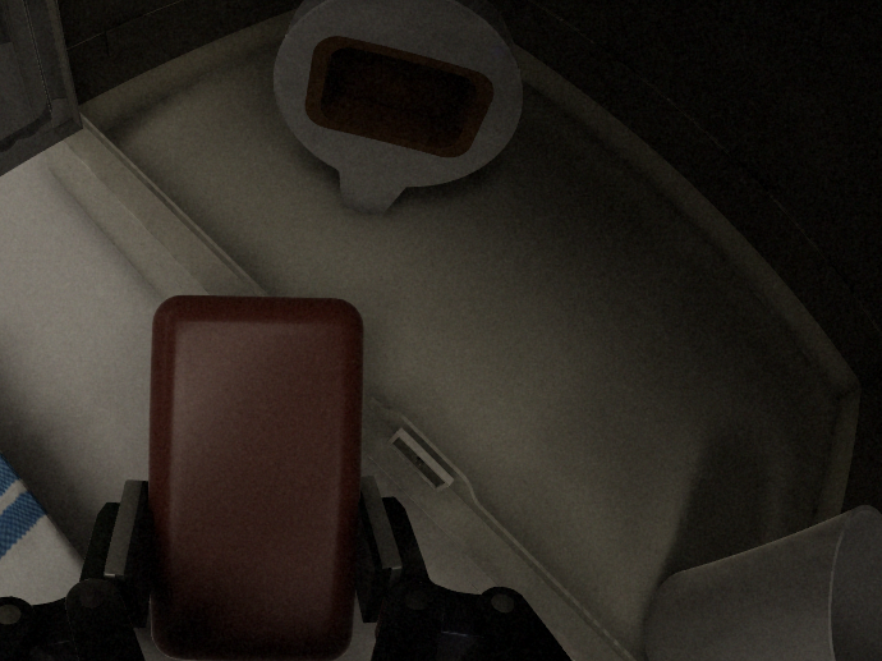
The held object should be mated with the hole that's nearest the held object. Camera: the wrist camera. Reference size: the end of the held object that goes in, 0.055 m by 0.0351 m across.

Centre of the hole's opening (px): [396, 100]
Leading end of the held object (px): [258, 301]
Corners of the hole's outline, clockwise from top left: [330, 43], [483, 82], [452, 152], [317, 118]
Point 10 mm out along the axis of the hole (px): [395, 115]
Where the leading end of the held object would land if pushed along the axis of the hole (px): [320, 84]
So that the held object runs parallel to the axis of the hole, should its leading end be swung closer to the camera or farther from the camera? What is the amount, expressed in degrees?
23° farther
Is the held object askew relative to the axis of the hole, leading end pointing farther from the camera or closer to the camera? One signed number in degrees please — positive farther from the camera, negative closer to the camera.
-23
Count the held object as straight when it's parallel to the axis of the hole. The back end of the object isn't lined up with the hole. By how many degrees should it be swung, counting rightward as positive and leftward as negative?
-12°
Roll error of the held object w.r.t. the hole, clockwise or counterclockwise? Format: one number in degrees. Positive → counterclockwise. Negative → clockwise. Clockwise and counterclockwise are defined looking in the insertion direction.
0
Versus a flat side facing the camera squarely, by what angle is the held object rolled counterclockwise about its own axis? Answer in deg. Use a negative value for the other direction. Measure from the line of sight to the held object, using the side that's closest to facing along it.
+1
